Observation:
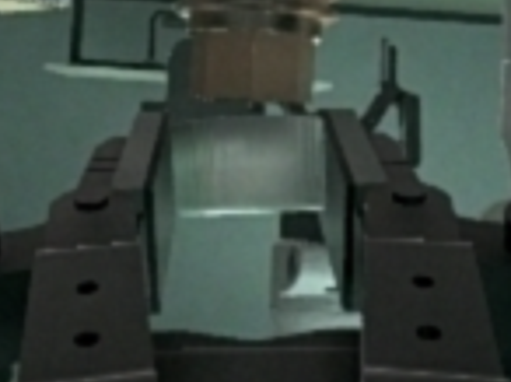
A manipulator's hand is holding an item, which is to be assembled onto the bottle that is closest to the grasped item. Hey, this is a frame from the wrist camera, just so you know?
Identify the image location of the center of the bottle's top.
(250, 101)
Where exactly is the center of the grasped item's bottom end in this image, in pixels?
(247, 124)
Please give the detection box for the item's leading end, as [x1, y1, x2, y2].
[171, 114, 323, 132]
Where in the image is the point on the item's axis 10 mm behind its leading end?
(249, 177)
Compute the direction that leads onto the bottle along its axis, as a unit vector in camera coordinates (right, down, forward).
[0.07, -1.00, 0.06]
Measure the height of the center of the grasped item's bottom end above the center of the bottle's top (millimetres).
4.4
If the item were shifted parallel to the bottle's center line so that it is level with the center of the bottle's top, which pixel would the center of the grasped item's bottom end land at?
(248, 100)
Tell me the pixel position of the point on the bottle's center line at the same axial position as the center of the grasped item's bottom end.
(249, 124)
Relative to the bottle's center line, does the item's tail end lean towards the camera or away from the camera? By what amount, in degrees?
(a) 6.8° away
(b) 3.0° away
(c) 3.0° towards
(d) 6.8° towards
d
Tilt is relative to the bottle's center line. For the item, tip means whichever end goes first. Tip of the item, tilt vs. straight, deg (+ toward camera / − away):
-6.8°
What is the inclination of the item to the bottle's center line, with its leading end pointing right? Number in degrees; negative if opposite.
-6.4
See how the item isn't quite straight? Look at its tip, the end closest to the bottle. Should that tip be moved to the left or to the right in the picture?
Right
